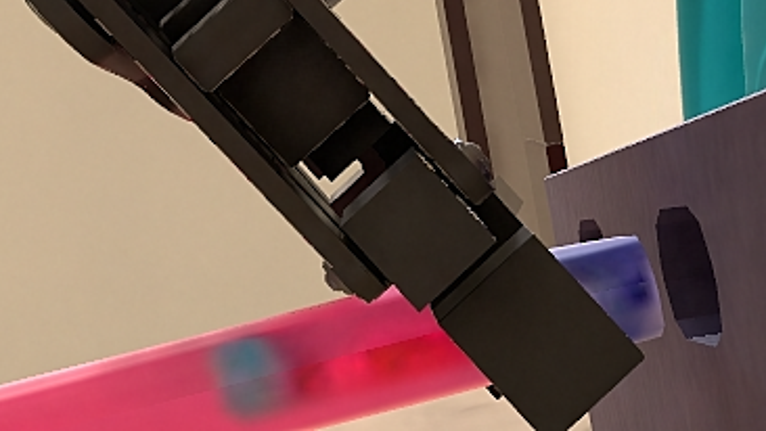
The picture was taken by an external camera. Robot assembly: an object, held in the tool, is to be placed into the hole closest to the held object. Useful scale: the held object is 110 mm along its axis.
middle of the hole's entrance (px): [686, 274]
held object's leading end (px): [639, 284]
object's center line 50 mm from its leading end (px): [255, 369]
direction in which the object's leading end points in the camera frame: [0.98, -0.22, 0.00]
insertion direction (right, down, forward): [0.99, -0.16, 0.00]
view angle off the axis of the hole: 77 degrees
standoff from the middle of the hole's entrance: 6.7 mm
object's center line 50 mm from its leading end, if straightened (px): [251, 348]
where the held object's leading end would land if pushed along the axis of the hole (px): [691, 275]

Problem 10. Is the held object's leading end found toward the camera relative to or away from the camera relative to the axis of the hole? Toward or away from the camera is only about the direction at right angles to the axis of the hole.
toward

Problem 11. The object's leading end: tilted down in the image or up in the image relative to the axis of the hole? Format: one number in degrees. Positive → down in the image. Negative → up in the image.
-3

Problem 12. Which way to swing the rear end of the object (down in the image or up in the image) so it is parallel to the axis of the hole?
up

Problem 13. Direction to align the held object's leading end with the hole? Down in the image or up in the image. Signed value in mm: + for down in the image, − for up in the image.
-0.3
